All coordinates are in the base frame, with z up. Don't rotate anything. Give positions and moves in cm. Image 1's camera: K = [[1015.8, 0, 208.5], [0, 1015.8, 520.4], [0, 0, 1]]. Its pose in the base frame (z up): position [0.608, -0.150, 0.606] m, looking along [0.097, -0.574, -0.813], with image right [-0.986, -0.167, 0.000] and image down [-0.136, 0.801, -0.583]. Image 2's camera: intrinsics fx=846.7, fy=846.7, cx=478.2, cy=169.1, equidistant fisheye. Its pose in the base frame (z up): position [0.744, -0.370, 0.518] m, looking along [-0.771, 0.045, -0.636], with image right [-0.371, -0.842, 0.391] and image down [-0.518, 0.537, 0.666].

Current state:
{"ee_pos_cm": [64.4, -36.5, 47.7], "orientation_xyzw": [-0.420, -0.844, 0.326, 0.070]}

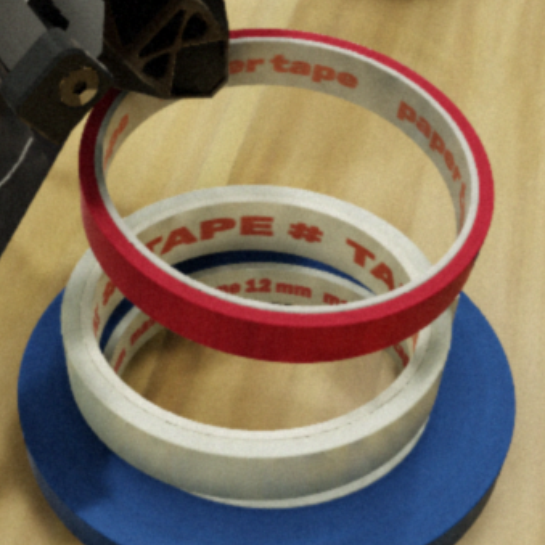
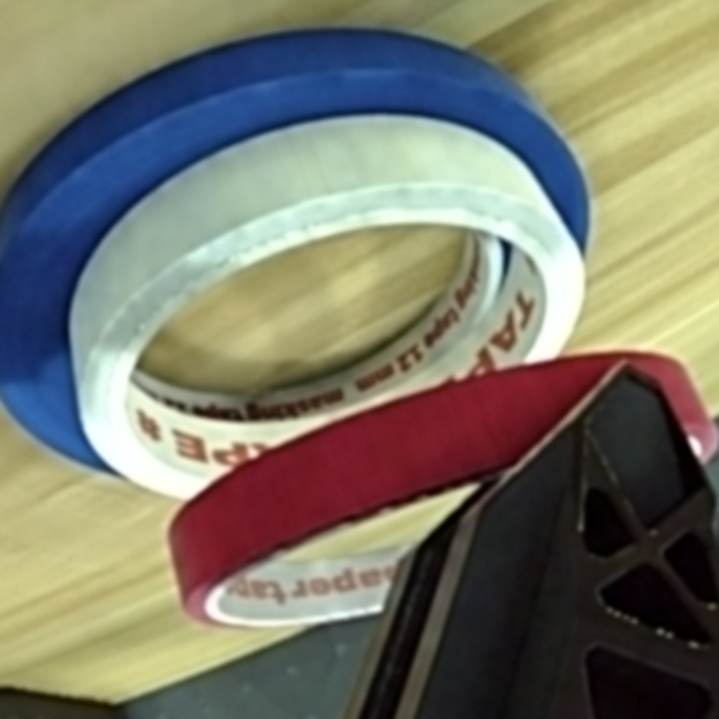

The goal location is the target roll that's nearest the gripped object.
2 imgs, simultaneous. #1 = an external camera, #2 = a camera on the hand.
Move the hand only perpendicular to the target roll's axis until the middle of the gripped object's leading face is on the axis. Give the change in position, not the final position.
[0.2, 0.6, 0.0]
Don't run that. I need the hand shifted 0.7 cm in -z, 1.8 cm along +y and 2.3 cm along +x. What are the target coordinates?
[66.7, -34.7, 47.0]
